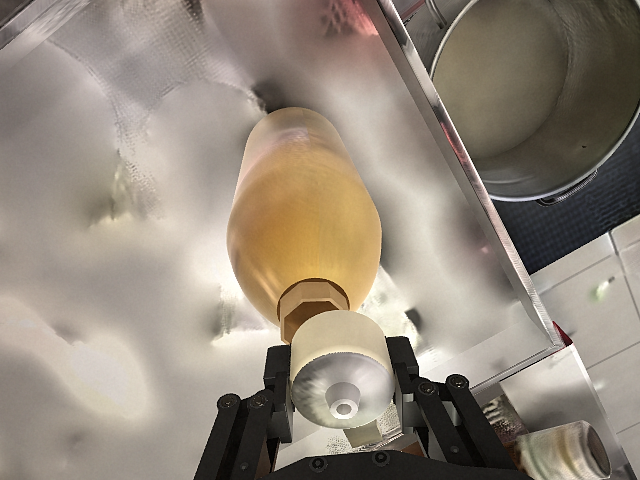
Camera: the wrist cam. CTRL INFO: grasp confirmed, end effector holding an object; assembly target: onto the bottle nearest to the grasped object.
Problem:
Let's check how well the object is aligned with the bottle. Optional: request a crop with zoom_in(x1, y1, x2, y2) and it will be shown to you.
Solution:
zoom_in(230, 220, 450, 440)
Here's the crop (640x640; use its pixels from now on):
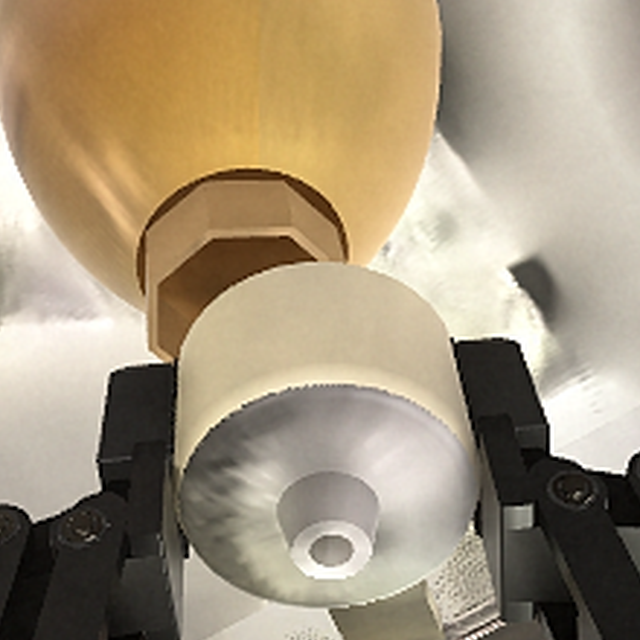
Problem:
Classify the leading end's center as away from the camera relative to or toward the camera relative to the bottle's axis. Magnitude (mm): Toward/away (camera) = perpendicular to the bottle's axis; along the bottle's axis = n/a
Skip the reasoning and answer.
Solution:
toward, 3 mm
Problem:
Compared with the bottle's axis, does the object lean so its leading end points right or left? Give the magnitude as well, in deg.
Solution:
right, 4.8°
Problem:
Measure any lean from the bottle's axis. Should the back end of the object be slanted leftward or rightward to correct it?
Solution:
It should be slanted rightward.
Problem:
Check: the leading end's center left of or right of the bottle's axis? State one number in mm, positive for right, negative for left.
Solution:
8
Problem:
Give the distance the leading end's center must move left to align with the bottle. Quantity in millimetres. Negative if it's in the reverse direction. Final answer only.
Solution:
8
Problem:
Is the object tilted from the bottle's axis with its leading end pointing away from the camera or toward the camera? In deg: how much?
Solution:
away, 1.2°
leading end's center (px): (316,372)
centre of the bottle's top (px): (248,313)
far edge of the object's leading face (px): (334,478)
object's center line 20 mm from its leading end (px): (325,480)
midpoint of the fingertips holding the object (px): (316,388)
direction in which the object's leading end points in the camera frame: [-0.01, -0.43, 0.90]
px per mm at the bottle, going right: 6.8
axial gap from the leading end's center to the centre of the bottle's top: 19 mm
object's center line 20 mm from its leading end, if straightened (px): (339,480)
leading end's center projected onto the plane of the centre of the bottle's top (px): (298,289)
